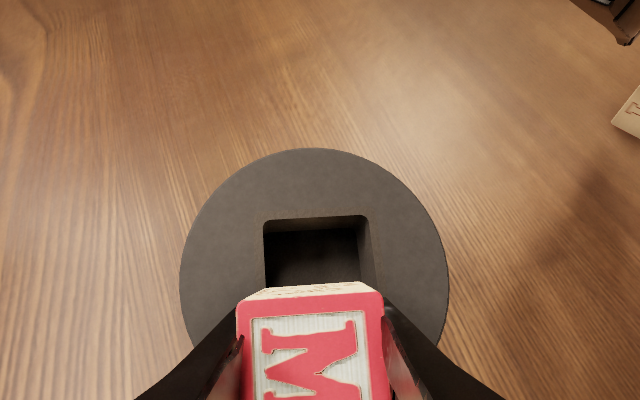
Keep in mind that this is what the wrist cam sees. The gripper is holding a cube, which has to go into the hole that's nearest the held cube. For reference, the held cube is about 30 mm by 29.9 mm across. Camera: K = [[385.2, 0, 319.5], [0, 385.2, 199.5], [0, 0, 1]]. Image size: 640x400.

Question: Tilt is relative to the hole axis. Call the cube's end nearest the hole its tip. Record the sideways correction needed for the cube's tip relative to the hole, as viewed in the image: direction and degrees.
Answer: Left, 8.7°
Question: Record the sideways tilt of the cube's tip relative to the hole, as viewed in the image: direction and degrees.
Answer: Right, 8.7°
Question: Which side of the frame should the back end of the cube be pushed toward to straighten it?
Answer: Right
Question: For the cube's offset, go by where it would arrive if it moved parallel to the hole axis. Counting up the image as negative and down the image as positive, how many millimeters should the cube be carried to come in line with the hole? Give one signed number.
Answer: -20.3 mm
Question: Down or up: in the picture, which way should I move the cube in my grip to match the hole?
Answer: up
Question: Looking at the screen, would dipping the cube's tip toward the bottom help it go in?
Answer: Yes
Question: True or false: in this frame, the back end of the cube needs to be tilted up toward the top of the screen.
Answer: True
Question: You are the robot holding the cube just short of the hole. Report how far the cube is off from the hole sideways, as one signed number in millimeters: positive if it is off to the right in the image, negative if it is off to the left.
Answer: -3.2 mm
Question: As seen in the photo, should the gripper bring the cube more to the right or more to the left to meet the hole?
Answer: It should bring it more to the right.
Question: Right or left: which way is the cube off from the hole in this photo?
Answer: It's off to the left.
